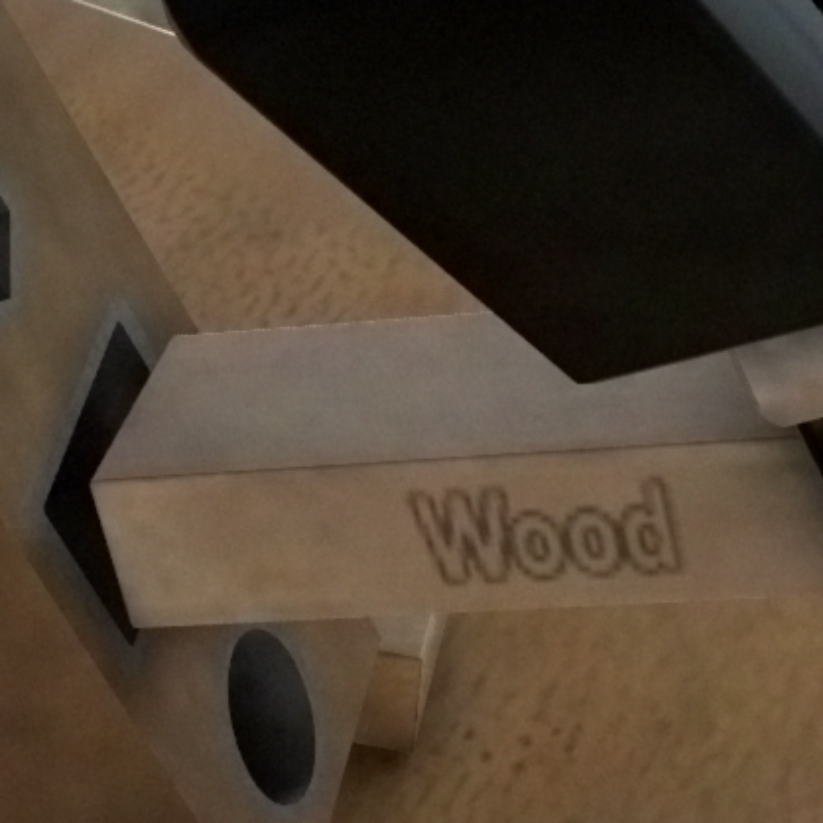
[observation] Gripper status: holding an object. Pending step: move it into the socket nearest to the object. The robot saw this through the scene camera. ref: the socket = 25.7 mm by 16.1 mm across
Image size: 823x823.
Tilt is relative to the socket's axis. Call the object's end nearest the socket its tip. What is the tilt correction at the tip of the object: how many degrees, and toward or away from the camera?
6° away from the camera
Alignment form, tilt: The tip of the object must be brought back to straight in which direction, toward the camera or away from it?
The tip must be brought back 6° away from the camera.
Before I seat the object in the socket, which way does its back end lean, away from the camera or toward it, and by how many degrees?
Away from the camera, by 6 degrees.
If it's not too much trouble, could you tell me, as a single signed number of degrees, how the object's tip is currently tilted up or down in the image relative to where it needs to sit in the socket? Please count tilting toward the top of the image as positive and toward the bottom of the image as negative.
+10°
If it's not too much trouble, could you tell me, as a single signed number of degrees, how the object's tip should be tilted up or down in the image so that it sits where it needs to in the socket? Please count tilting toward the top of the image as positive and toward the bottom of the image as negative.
-10°
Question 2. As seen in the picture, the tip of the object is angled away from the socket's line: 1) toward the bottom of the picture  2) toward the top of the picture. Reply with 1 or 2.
2
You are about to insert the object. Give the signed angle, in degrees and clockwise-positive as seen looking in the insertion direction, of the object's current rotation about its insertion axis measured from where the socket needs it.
+8°
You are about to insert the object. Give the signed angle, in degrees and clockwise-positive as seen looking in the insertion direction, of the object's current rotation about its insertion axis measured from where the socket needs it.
+8°
